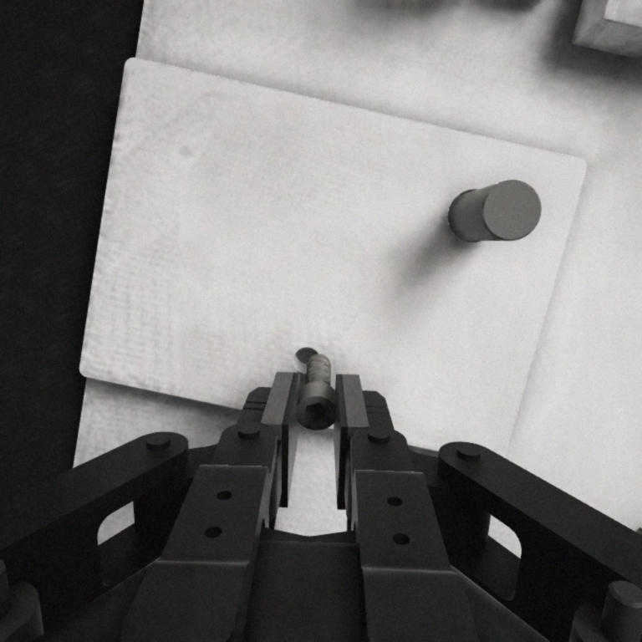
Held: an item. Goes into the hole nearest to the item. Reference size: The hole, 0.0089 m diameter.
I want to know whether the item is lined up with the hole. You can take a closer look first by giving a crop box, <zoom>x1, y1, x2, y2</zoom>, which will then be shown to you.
<zoom>240, 310, 350, 420</zoom>
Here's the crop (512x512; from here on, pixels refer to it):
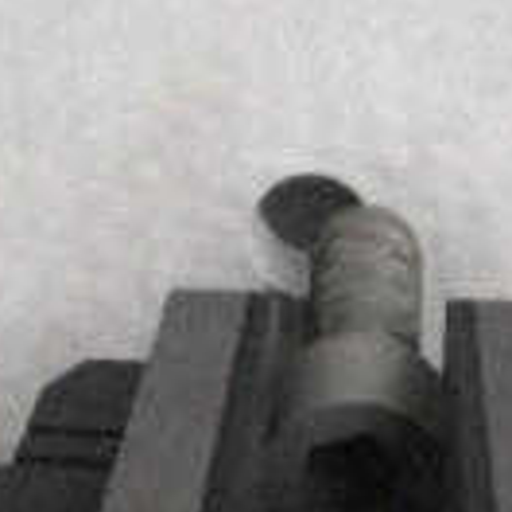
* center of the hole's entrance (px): x=309, y=236
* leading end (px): x=367, y=252
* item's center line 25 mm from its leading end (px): x=356, y=457
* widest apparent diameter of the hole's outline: 123 px
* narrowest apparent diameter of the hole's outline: 120 px
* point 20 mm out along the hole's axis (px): x=298, y=307
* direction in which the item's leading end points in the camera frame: [0.03, -0.44, 0.90]

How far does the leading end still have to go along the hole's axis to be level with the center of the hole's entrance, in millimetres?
Can't tell exactly from nearly end-on: roughly 0 to 12 mm. A look from the side would help.
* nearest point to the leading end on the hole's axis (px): x=308, y=245
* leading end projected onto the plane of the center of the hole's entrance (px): x=367, y=243

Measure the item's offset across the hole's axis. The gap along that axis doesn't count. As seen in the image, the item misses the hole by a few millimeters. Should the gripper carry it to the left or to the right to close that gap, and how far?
To the left, 4.3 mm

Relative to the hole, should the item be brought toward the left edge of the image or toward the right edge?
It should be brought toward the left edge.

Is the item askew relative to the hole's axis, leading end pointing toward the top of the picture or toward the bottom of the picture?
up

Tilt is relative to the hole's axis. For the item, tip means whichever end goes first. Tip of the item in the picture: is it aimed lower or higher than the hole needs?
higher
